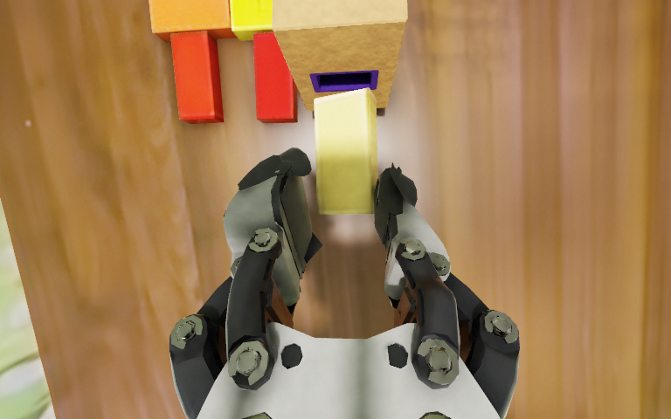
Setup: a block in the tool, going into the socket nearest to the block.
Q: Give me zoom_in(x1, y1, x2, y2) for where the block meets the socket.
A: zoom_in(150, 0, 440, 290)
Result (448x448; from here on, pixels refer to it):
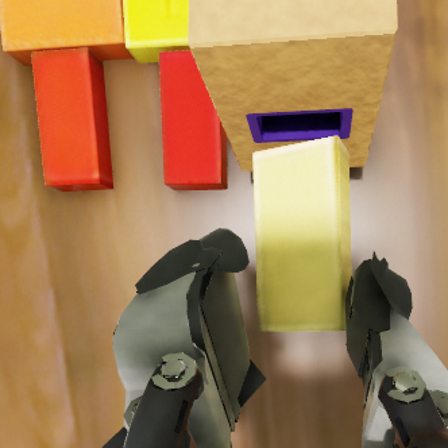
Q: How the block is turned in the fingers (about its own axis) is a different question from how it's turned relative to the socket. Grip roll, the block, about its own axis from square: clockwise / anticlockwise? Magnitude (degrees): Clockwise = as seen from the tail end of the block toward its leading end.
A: Anticlockwise, 20°
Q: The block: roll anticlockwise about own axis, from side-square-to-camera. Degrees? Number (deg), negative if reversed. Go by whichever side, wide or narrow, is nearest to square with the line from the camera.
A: +19
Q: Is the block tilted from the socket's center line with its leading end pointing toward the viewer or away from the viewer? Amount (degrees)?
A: Toward, 6°
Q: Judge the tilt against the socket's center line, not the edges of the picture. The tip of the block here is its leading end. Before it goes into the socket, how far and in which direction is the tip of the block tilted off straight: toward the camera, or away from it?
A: 6° toward the camera
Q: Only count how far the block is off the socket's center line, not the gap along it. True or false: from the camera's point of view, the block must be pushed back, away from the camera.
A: True
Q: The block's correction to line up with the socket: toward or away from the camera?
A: Away
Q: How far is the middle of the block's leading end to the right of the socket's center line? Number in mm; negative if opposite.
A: +0.3
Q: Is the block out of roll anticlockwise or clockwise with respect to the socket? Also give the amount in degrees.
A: Anticlockwise, 17°
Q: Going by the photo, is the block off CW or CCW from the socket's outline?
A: It's off 17° CCW.
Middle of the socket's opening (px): (300, 126)
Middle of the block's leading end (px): (301, 151)
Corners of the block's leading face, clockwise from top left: (251, 151), (338, 133), (349, 151), (269, 166)
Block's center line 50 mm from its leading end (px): (304, 301)
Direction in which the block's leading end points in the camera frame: [-0.03, -1.00, -0.03]
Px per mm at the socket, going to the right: 2.7
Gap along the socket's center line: 16.2 mm
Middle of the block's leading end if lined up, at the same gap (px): (300, 169)
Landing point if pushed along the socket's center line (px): (300, 105)
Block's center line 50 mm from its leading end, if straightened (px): (301, 300)
